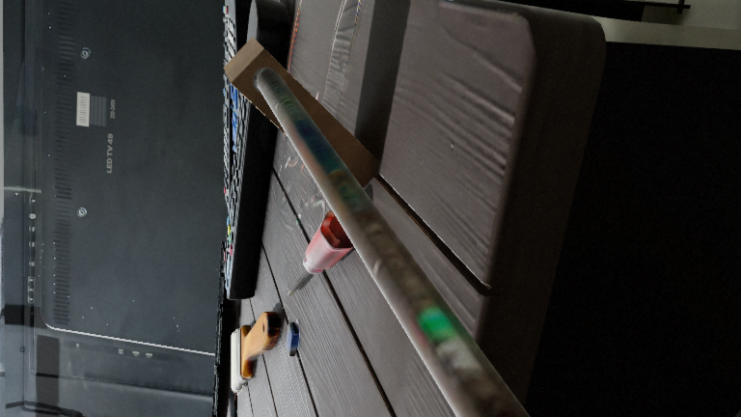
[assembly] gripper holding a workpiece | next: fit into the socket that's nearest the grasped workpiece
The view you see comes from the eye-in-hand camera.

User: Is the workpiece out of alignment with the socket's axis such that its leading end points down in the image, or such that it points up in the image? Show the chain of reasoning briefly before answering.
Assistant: Leading end at [262, 71]
50 mm back along its center line: [309, 142]
If it were straight, that would be at [293, 112]
The difference has a component of 31.4 px down in the image
At about 5.51 px/mm, that's 31.4 / 5.51 = 5.7 mm
Its back end leans asin(5.7 / 50) = 7° that way, so its leading end points up in the image
Final answer: Up

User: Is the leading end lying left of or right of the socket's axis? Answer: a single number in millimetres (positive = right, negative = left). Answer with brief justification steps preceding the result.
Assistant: Leading end at [262, 71], socket at [265, 81]
Gap along the axis ≈ 35.0 mm
Pushed straight in, it lands at [248, 53]
Its miss has a component of 16.1 px left
Scale that way ≈ 3.5 px/mm
Offset = 16.1 / 3.5 = 4.6 mm
Final answer: -4.6

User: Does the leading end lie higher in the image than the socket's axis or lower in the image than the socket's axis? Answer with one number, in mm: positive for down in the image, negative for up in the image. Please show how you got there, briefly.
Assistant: Leading end at [262, 71], socket at [265, 81]
Gap along the axis ≈ 35.0 mm
Pushed straight in, it lands at [248, 53]
Its miss has a component of 28.5 px up in the image
Scale that way ≈ 3.52 px/mm
Offset = 28.5 / 3.52 = 8.1 mm
Final answer: -8.1

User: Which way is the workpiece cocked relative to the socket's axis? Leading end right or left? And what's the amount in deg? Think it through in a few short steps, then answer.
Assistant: Leading end at [262, 71]
50 mm back along its center line: [309, 142]
If it were straight, that would be at [293, 112]
The difference has a component of 14.8 px right
At about 5.57 px/mm, that's 14.8 / 5.57 = 2.7 mm
Its back end leans asin(2.7 / 50) = 3° that way, so its leading end points left
Final answer: 3° left
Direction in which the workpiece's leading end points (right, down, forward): [-0.30, -0.42, 0.86]
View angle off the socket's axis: 11°
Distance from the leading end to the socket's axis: 9.3 mm
